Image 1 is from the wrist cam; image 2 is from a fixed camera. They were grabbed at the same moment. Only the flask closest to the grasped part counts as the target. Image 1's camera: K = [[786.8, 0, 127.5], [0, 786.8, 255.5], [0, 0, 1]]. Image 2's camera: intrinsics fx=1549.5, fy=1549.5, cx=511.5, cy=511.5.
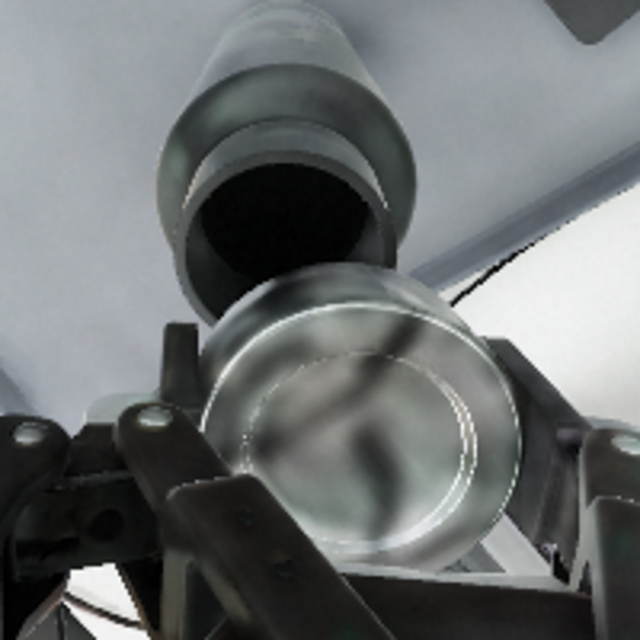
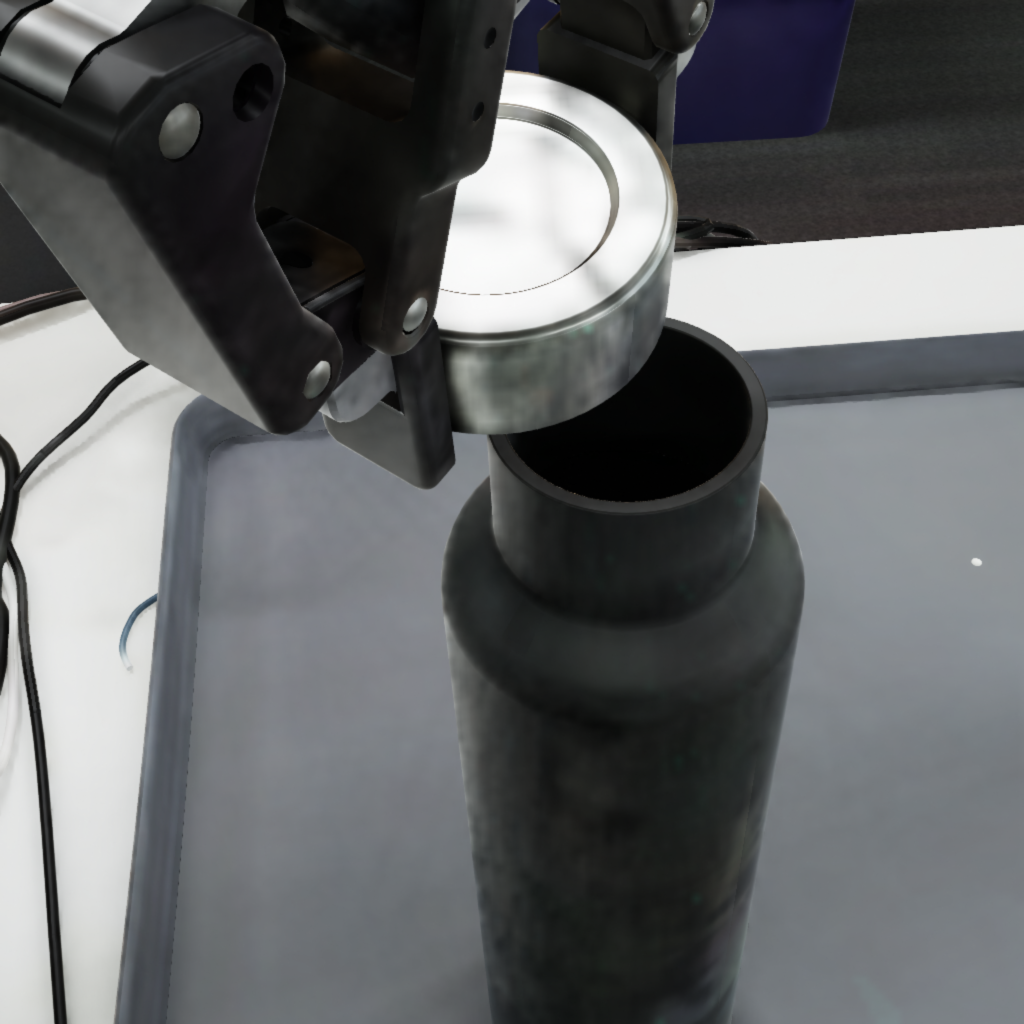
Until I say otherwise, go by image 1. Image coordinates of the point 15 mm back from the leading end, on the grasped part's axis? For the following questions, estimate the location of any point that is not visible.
(349, 435)
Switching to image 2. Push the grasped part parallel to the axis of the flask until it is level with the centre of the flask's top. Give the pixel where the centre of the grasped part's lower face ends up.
(498, 405)
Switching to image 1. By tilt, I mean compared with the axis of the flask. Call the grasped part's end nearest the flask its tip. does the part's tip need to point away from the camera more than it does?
no
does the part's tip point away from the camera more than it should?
yes
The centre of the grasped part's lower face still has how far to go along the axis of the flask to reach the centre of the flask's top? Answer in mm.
26 mm
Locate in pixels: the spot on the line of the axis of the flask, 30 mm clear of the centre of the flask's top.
(283, 317)
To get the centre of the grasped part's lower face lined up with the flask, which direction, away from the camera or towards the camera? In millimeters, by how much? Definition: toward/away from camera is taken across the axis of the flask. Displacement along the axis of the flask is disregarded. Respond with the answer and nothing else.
21 mm towards
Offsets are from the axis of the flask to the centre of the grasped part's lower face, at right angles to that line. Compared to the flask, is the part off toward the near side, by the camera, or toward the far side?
Toward the far side, 21 mm.
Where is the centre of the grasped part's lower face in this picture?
(334, 397)
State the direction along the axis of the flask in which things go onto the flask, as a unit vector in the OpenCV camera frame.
[0.17, -0.37, 0.91]
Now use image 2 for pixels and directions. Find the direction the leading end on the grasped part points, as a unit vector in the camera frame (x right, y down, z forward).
[0.01, 0.54, 0.84]
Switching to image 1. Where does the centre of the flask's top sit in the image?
(282, 257)
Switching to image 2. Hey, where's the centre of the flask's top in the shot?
(626, 407)
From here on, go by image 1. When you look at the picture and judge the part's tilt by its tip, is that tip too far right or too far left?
The tip is too far left.
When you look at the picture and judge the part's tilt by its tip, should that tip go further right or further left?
The tip should go further right.
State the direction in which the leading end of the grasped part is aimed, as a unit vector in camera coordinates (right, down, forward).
[0.08, -0.29, 0.96]
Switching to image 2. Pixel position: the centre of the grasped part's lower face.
(491, 293)
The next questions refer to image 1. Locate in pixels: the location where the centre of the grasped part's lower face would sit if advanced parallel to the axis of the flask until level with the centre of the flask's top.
(327, 337)
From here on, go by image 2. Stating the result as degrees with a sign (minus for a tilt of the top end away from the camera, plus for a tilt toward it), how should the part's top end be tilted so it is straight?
-7.7°
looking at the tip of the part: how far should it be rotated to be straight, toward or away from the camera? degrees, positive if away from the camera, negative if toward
-7.7°
